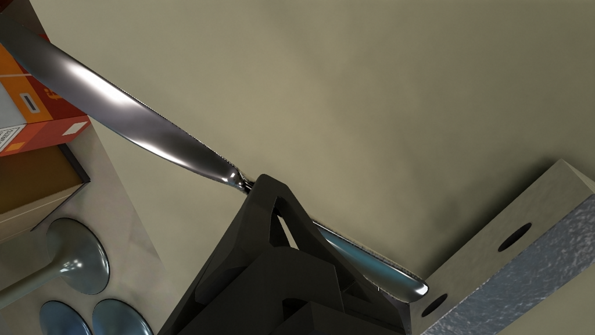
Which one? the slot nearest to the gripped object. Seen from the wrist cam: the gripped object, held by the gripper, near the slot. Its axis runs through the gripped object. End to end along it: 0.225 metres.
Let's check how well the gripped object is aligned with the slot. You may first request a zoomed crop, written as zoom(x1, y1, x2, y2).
zoom(330, 145, 520, 335)
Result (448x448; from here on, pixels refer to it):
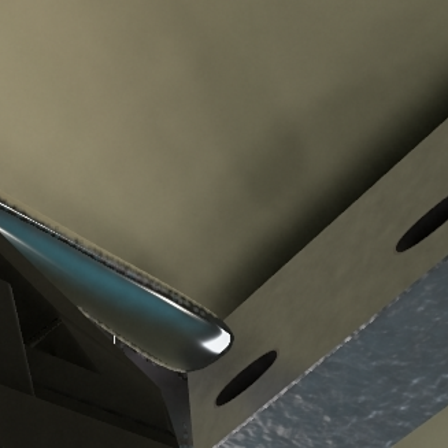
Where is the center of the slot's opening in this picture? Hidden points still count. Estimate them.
(245, 378)
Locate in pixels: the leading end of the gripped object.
(215, 358)
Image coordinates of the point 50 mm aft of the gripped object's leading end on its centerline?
(46, 250)
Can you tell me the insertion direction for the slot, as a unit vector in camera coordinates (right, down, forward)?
[0.83, 0.54, 0.09]
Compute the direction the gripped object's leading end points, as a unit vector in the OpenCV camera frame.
[0.79, 0.54, 0.30]
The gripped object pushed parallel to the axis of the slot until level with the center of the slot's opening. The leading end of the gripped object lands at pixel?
(234, 370)
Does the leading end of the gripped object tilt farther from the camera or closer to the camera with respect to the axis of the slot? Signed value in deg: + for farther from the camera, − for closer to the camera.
12
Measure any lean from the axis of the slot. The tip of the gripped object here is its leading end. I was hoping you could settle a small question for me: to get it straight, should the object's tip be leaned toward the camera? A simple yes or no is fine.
Yes
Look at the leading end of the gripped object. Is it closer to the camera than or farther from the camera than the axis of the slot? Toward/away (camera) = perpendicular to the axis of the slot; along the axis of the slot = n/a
Farther
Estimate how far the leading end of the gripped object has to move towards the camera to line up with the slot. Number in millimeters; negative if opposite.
5.5
